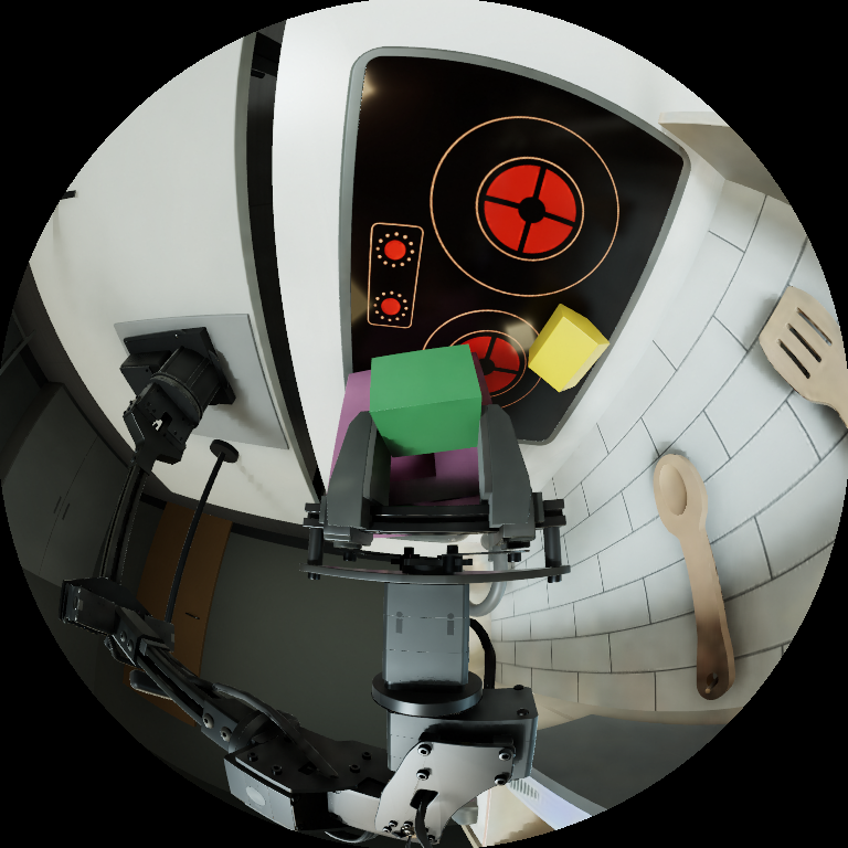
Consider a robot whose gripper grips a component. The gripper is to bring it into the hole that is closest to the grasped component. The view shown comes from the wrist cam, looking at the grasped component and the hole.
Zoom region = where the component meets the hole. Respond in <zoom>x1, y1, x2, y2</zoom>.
<zoom>280, 310, 570, 600</zoom>
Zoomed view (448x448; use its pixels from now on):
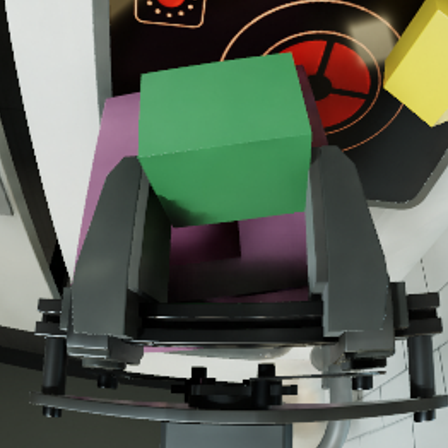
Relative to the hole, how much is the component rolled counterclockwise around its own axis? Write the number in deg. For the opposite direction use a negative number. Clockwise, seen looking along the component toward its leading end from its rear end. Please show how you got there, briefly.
Across its leading end, its midline runs from (172, 189) to (299, 172)
Matched to the hole, that would run from (172, 189) to (299, 173)
So it's rolled about 0°
=> 0
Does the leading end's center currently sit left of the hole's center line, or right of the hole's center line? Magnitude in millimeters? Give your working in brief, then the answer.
Leading end at (235, 181), hole at (173, 225)
Gap along the axis ≈ 15.5 mm
Pushed straight in, it lands at (242, 212)
Its miss has a component of 70.5 px right
Scale that way ≈ 3.08 px/mm
Offset = 70.5 / 3.08 = 22.9 mm
=> 22.9 mm right
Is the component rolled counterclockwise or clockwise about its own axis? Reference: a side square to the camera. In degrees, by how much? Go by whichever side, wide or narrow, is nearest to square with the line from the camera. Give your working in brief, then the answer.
Across its leading end, its midline runs from (172, 189) to (299, 172)
Square to the camera, that would run from (172, 193) to (298, 168)
So it's rolled about 4° clockwise
=> 4° clockwise
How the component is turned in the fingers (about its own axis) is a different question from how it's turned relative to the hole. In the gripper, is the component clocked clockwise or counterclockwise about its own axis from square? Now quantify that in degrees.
6° counterclockwise
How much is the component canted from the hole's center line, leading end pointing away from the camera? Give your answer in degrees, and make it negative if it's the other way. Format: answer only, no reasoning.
10
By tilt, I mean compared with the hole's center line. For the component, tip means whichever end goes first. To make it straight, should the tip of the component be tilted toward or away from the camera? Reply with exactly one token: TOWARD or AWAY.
TOWARD
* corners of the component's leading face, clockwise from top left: (171, 154), (292, 137), (306, 211), (173, 228)
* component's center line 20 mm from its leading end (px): (227, 142)
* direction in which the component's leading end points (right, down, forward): [0.13, 0.52, 0.84]
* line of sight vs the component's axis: 31°
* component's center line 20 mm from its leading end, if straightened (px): (224, 132)
